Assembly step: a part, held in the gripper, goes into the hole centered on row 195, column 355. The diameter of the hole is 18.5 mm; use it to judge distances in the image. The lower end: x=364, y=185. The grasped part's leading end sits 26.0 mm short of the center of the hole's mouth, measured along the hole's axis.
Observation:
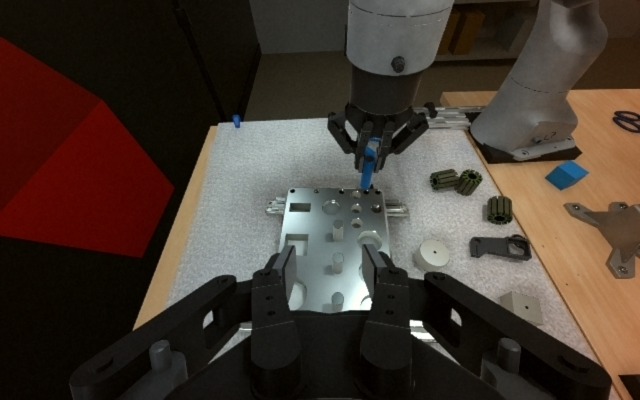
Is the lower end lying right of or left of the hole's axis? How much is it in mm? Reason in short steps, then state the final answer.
Lower end at x=364, y=185, hole at x=355, y=195
Gap along the axis ≈ 26.0 mm
Pushed straight in, it lands at x=363, y=194
Its miss has a component of 7.4 px right
Scale that way ≈ 0.55 px/mm
Offset = 7.4 / 0.55 = 13.5 mm
Answer: 13.5 mm right
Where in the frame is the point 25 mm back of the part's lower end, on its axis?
x=366, y=175
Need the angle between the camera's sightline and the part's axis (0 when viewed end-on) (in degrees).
41
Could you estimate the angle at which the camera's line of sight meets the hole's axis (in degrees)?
37
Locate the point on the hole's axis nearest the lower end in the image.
x=356, y=186
